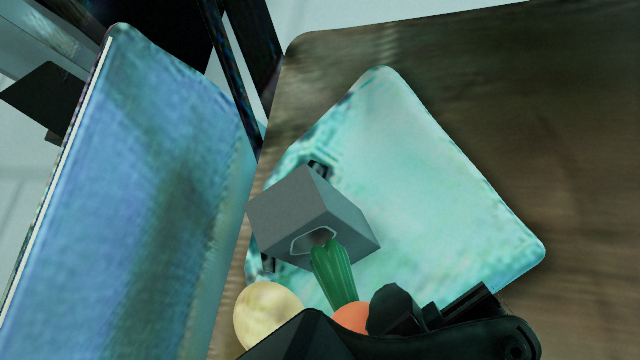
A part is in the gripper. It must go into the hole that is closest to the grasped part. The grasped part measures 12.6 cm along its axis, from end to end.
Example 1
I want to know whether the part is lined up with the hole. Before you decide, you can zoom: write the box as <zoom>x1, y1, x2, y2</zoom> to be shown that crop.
<zoom>220, 160, 420, 360</zoom>
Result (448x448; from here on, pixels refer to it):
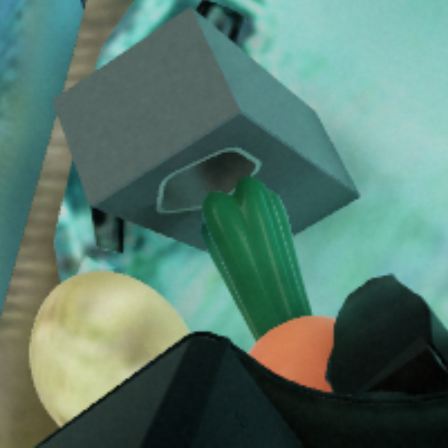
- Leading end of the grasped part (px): [232, 198]
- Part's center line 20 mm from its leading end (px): [269, 281]
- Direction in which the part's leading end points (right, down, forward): [-0.33, -0.67, 0.67]
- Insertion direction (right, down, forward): [-0.37, -0.76, 0.53]
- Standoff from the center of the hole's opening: 5.6 mm
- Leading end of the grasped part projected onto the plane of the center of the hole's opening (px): [222, 174]
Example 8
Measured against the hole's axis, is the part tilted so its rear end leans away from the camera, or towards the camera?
Towards
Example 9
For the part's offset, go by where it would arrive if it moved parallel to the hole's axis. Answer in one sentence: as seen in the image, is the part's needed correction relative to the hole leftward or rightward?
Its needed correction is leftward.
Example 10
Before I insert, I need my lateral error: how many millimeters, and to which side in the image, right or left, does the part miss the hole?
3.4 mm, right
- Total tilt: 10°
